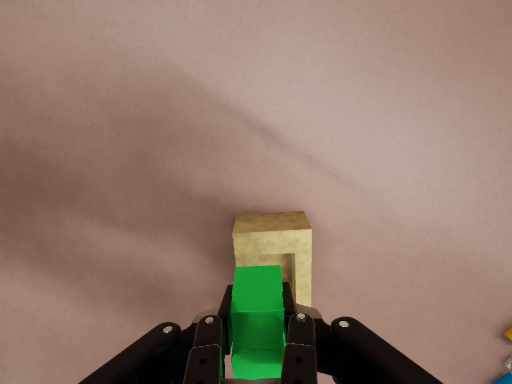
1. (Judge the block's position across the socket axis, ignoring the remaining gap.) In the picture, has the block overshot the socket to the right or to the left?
It has overshot to the left.
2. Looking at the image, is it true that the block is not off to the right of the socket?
Yes
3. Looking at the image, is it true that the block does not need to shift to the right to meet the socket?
No
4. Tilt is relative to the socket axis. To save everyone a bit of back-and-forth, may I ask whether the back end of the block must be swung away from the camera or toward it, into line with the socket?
Toward
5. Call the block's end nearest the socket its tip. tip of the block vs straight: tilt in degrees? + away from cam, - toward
-5°
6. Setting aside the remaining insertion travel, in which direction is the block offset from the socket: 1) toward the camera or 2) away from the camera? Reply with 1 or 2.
1
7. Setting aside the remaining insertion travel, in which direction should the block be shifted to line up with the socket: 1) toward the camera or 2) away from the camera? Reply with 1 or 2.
2
